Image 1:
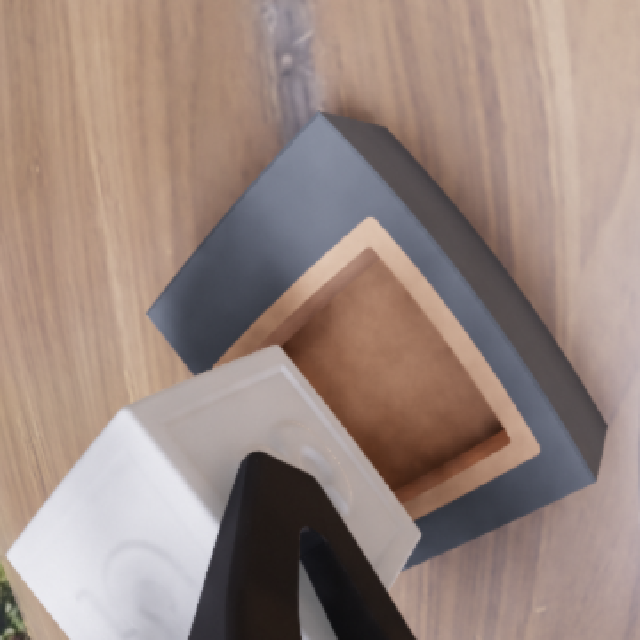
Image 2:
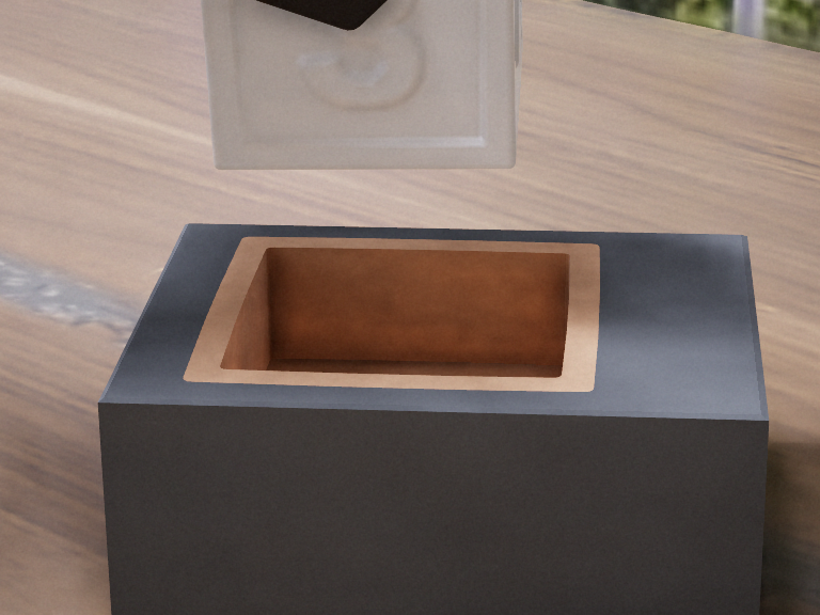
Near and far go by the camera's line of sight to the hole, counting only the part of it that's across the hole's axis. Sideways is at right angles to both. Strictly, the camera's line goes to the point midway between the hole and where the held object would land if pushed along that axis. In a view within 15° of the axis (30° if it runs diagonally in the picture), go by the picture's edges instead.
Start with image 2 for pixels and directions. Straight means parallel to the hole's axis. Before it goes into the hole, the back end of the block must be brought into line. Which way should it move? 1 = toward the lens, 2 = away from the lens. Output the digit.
2
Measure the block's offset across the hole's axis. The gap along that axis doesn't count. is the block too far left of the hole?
yes
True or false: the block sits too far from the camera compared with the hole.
True
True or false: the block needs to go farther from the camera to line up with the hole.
False
